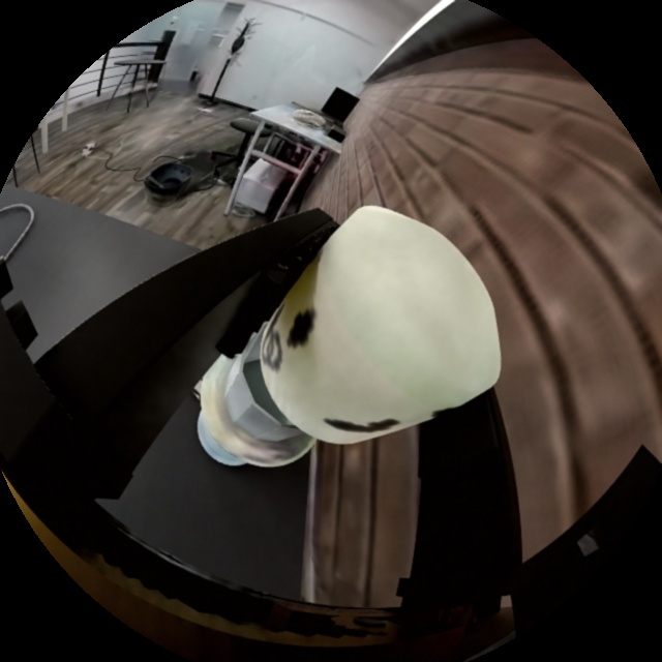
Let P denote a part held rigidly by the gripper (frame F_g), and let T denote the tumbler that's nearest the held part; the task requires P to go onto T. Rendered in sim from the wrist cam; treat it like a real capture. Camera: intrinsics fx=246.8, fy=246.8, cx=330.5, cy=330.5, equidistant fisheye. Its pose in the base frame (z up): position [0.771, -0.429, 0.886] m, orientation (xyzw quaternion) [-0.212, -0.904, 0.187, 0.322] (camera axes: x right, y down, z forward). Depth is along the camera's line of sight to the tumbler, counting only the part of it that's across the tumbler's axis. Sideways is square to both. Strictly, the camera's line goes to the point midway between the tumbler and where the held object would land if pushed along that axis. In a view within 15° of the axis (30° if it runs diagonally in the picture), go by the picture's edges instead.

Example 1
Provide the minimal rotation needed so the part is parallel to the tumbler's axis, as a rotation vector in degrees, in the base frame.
[0, 0, 0]
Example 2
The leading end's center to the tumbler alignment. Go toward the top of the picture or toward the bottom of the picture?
up
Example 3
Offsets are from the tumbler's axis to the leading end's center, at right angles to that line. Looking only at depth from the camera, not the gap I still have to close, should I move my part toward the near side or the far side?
Toward the near side.
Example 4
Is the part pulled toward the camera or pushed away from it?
pushed
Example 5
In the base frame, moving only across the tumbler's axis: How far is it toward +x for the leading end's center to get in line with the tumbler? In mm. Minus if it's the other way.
3.4
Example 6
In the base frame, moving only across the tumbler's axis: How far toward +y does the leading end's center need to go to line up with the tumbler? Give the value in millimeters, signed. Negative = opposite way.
-7.8
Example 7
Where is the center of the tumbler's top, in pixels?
(299, 370)
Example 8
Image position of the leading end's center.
(338, 363)
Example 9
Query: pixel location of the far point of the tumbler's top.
(335, 343)
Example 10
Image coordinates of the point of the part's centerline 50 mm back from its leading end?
(431, 292)
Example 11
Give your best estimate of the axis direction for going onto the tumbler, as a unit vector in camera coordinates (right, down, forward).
[-0.50, 0.47, 0.72]
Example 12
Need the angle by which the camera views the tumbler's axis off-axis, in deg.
32°
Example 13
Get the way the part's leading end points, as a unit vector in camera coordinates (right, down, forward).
[-0.50, 0.48, 0.72]
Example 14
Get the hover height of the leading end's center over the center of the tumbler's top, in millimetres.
23.1 mm
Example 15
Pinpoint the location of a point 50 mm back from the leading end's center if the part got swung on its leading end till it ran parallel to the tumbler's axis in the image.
(432, 293)
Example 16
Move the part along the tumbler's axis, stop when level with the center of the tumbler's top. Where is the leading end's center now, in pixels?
(313, 381)
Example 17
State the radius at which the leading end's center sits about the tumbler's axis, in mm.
8.5 mm
